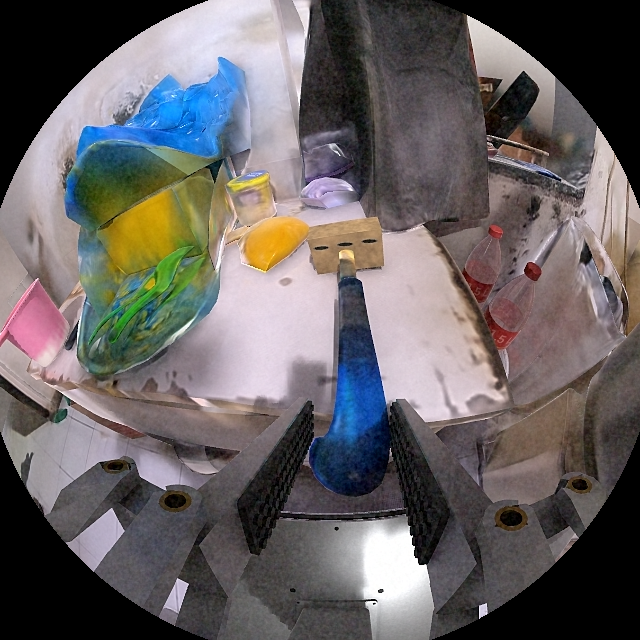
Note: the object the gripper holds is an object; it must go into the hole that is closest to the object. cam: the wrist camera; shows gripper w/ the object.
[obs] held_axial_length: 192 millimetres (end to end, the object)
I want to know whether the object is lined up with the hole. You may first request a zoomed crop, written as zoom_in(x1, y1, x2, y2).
zoom_in(280, 200, 380, 300)
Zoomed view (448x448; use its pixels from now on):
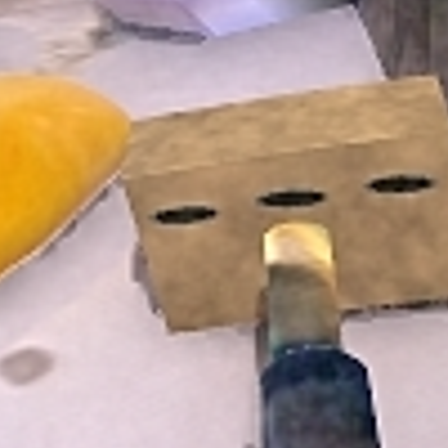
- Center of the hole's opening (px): (292, 199)
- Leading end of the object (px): (295, 223)
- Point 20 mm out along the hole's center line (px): (295, 249)
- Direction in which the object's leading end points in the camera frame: [0.04, -0.73, 0.68]
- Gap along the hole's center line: 0.0172 m
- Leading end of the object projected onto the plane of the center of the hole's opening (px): (292, 181)
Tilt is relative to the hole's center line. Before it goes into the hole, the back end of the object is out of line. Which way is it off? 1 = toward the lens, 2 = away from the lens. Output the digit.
1
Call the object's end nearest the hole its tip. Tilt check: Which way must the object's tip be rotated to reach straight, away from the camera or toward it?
The tip must be rotated 3° toward the camera.
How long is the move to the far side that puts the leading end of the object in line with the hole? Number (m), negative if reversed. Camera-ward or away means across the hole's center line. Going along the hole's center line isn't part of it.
0.0046
